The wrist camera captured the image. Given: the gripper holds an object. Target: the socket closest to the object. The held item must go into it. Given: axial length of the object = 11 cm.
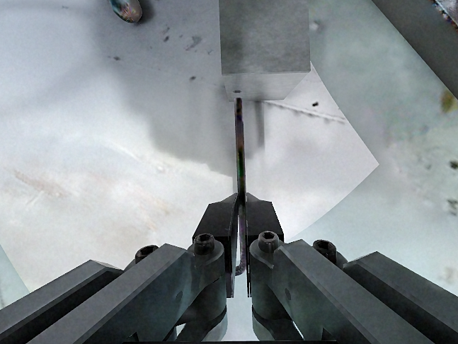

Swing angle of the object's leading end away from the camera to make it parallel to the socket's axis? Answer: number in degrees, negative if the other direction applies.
-4
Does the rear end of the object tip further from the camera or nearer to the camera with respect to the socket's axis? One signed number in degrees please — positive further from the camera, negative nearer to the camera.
-4
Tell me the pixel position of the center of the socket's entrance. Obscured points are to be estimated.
(237, 91)
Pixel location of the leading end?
(238, 98)
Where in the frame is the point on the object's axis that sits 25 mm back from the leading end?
(239, 136)
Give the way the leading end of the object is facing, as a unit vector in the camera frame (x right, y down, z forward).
[-0.04, -1.00, 0.07]
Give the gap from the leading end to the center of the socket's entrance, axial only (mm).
4
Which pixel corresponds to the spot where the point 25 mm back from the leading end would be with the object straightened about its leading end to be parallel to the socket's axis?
(239, 137)
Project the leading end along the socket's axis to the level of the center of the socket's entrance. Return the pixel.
(237, 92)
